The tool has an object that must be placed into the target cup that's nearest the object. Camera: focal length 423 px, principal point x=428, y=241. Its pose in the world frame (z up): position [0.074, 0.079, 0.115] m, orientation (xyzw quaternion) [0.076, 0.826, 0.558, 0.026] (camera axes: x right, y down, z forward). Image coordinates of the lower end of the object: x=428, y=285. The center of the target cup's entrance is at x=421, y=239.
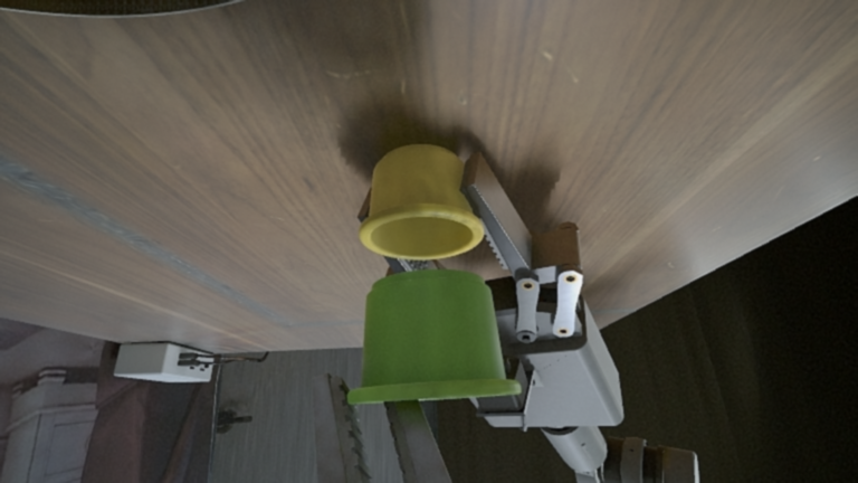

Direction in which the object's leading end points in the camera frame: [-0.06, -0.93, 0.36]
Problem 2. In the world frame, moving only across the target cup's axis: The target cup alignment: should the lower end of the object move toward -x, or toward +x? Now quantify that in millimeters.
+x, 8 mm
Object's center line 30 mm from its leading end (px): x=433, y=383
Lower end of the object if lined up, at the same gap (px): x=424, y=313
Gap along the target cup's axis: 33 mm
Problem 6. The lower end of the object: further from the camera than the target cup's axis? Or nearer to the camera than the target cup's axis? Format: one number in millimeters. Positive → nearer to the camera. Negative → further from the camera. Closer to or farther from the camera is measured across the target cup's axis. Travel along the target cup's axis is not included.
41
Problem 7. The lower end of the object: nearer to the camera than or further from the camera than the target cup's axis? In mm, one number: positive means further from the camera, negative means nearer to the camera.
-41
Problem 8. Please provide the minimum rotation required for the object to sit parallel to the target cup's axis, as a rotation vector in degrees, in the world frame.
[1, 1, 0]
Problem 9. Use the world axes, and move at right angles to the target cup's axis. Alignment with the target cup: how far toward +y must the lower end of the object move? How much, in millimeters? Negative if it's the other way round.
40
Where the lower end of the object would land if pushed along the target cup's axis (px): x=424, y=194
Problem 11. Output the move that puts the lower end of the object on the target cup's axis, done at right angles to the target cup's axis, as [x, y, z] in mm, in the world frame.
[7.9, 40.2, 0.0]
